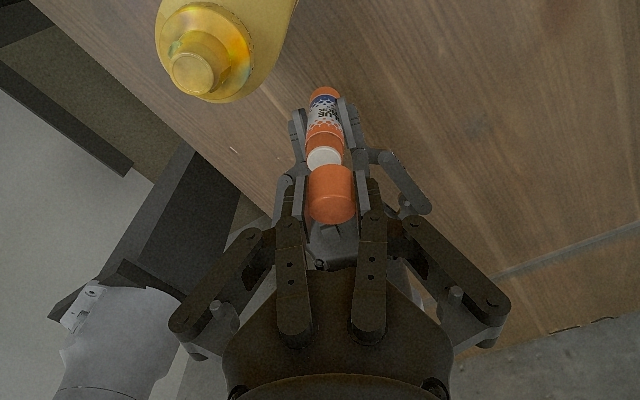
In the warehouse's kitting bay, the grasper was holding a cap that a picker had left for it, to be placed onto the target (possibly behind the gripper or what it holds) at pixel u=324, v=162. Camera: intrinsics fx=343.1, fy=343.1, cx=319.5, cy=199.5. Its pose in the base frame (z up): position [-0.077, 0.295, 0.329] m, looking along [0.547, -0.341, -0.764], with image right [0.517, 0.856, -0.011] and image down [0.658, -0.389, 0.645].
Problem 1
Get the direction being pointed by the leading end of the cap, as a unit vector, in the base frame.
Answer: [-0.17, 0.08, -0.98]
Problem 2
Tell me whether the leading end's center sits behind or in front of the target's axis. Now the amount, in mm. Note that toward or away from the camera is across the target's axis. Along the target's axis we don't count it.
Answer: 2.2 mm in front
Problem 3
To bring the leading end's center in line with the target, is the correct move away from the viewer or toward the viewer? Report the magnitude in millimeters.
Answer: 2.2 mm away
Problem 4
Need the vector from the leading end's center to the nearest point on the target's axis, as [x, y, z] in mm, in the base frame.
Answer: [-0.2, -4.7, 0.0]
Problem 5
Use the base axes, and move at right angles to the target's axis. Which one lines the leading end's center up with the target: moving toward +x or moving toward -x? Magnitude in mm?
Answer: 0.2 mm -x
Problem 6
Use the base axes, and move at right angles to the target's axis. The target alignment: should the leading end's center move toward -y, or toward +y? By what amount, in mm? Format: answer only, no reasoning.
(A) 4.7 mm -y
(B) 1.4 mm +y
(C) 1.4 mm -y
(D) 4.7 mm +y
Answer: A
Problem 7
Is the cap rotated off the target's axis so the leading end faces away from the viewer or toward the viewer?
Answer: toward
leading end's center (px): [331, 179]
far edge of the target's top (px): [324, 176]
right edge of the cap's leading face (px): [353, 179]
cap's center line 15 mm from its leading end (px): [331, 198]
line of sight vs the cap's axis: 48 degrees
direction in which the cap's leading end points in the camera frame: [0.00, -0.78, 0.63]
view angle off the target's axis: 34 degrees
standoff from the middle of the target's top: 21.4 mm
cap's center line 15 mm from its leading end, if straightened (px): [331, 195]
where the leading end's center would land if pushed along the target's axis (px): [330, 160]
